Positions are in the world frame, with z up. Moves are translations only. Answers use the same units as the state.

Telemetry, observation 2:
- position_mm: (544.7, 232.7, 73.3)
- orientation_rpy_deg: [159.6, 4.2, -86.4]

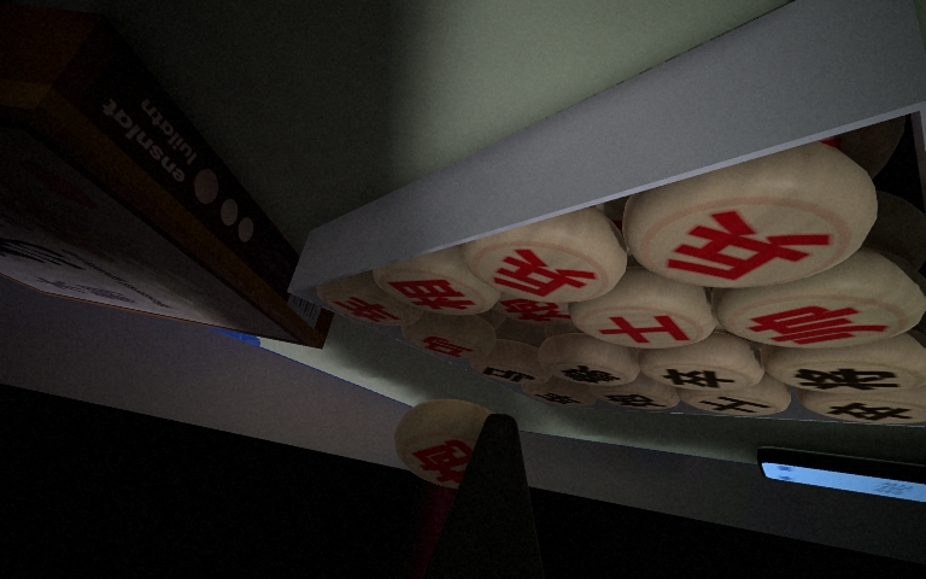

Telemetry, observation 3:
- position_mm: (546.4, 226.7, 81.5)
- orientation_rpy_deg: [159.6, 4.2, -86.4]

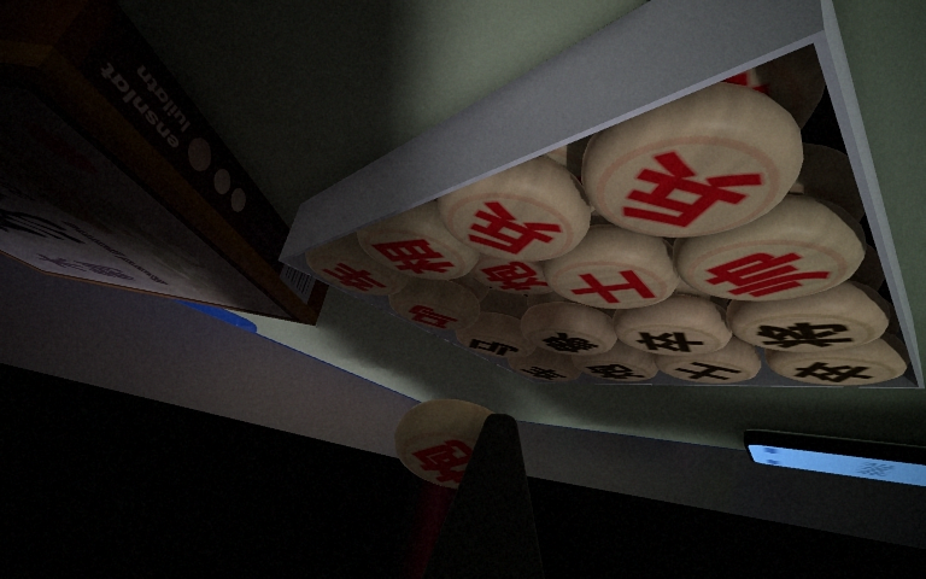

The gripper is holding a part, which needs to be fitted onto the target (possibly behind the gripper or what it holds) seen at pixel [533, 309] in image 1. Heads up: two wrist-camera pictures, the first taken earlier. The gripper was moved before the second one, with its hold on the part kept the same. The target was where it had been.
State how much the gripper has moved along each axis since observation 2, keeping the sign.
(1.7, -6.0, 8.2)

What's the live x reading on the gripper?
546.4
